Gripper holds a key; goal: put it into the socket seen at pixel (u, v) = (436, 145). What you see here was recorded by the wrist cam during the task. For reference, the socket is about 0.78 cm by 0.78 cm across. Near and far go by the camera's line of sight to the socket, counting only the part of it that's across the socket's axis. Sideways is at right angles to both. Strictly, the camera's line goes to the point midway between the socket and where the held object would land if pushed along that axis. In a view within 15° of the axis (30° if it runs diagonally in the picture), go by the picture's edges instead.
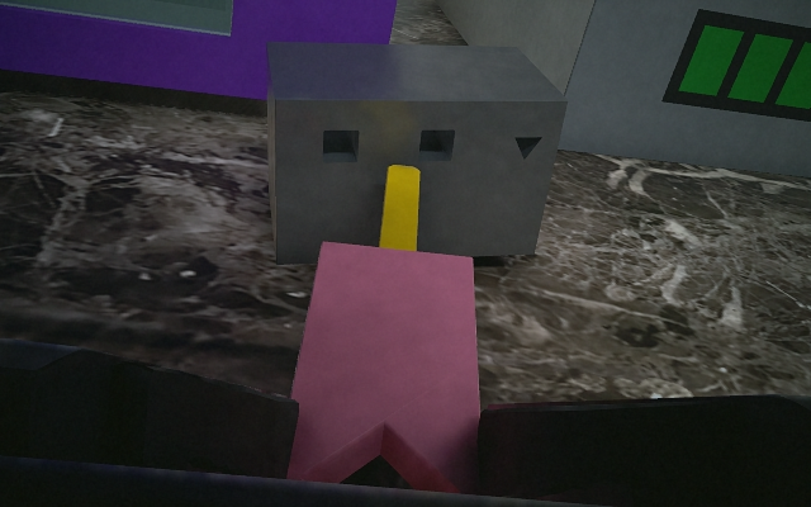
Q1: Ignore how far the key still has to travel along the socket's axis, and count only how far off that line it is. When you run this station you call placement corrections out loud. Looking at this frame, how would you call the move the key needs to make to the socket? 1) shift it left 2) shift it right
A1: 2
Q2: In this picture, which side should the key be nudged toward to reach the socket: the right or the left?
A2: It should be nudged toward the right.
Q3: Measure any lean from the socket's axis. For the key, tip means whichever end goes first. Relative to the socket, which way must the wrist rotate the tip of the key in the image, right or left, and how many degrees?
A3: Left, 14 degrees
